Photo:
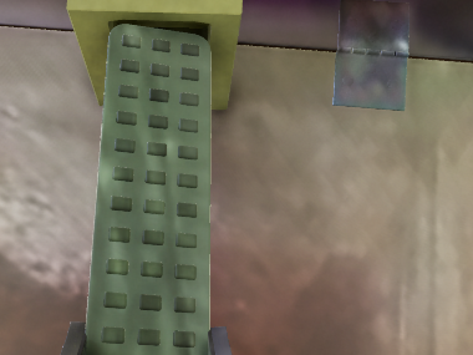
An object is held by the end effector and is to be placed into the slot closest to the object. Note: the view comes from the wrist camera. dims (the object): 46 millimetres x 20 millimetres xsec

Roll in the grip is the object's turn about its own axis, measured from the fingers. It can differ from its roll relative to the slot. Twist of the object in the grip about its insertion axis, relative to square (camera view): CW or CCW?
CW
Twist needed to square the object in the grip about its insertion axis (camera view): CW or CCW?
CCW
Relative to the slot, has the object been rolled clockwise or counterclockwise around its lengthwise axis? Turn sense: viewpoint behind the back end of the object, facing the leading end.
clockwise
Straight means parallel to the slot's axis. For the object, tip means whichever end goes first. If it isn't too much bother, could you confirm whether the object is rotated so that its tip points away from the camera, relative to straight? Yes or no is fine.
Yes
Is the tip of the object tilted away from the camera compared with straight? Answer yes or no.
yes
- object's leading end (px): [159, 42]
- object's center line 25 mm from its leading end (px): [157, 87]
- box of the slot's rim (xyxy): [106, 19, 211, 51]
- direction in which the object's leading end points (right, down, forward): [0.02, -0.96, 0.29]
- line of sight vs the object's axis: 47 degrees
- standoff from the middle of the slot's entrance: 3.1 mm
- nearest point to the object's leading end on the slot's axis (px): [160, 42]
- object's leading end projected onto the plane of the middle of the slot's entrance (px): [159, 36]
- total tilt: 8 degrees
